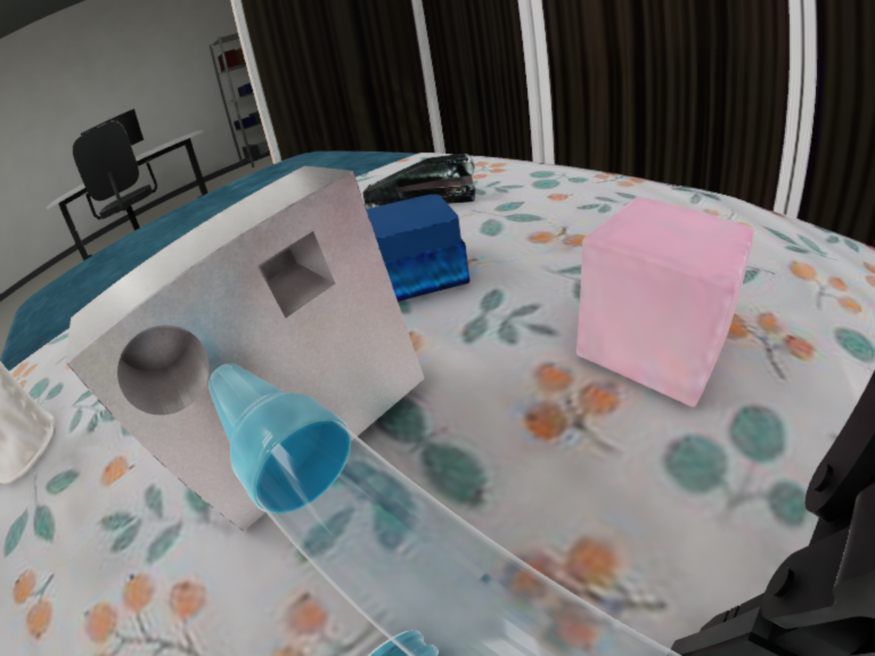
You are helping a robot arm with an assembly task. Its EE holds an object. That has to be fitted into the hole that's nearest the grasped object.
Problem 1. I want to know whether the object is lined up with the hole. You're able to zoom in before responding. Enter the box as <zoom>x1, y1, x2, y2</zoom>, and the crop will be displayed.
<zoom>10, 180, 430, 600</zoom>
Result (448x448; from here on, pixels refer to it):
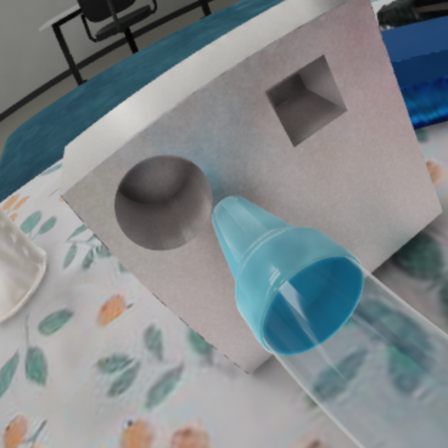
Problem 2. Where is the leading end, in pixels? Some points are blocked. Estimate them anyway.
[229, 212]
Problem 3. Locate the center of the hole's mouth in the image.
[164, 204]
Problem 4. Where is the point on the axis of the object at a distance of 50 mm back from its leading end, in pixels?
[326, 319]
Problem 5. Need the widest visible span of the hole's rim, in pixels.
100 px
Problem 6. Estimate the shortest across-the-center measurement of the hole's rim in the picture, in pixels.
93 px
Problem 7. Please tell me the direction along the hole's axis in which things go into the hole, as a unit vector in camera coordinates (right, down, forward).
[-0.68, -0.35, 0.64]
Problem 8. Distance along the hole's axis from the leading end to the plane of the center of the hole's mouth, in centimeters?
0.83 cm
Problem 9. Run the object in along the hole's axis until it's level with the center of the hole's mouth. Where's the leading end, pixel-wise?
[221, 200]
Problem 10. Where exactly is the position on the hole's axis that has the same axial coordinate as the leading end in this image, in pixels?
[169, 217]
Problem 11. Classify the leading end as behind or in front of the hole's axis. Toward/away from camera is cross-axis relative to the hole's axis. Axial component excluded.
behind
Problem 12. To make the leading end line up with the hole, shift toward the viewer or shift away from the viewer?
toward
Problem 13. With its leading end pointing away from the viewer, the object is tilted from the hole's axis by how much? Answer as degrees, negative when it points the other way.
-7
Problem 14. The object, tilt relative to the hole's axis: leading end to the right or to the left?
left
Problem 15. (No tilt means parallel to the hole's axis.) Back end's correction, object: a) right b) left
b
